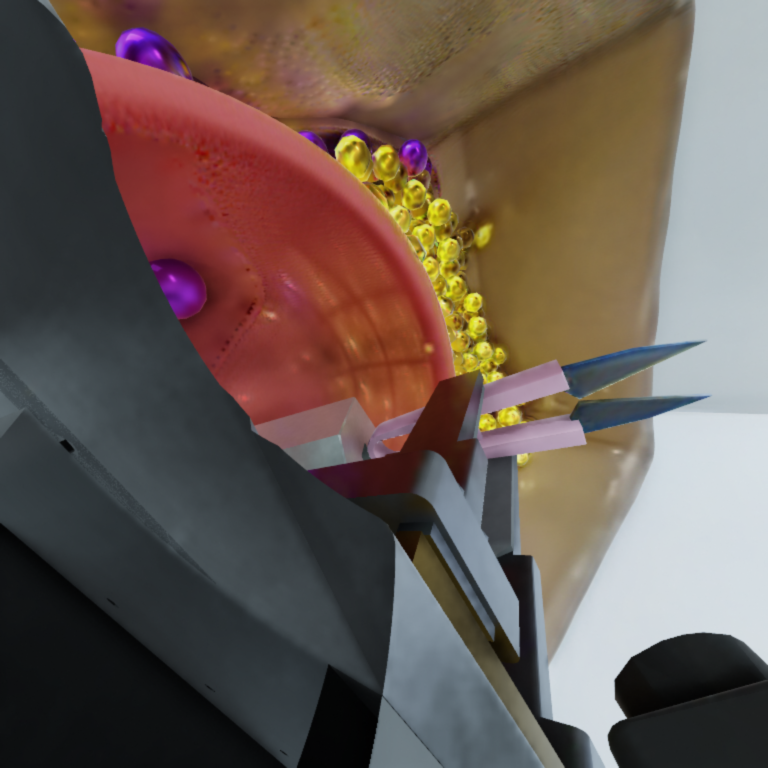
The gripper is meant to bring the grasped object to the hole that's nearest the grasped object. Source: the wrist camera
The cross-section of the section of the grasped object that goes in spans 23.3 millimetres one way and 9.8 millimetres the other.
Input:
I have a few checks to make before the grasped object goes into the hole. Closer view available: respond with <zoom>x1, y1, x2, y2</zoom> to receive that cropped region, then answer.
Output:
<zoom>340, 320, 630, 610</zoom>
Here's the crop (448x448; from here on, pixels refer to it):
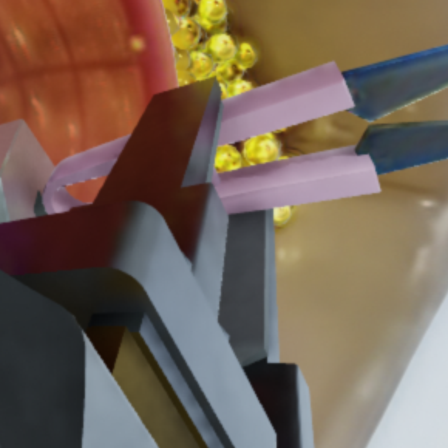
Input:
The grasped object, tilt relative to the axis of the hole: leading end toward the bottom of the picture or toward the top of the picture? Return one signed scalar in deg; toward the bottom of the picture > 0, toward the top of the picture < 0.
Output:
-1
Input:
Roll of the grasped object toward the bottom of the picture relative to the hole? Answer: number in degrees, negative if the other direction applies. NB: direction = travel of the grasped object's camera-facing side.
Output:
1
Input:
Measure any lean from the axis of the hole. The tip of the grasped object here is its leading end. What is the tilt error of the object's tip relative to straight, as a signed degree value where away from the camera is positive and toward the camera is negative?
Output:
+17°
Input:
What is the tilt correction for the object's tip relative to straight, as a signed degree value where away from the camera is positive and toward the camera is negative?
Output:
-17°
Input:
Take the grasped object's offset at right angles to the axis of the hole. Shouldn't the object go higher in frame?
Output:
No
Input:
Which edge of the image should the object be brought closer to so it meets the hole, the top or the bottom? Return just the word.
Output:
bottom
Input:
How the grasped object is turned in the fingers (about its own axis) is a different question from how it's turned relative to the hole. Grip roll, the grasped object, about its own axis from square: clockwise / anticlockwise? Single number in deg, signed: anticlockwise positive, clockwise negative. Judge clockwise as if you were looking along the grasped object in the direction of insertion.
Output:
0
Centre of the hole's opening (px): (50, 234)
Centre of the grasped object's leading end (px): (51, 201)
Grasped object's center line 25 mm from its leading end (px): (131, 181)
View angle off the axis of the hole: 74°
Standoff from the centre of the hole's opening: 3 mm
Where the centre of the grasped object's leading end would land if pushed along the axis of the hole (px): (41, 204)
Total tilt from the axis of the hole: 17°
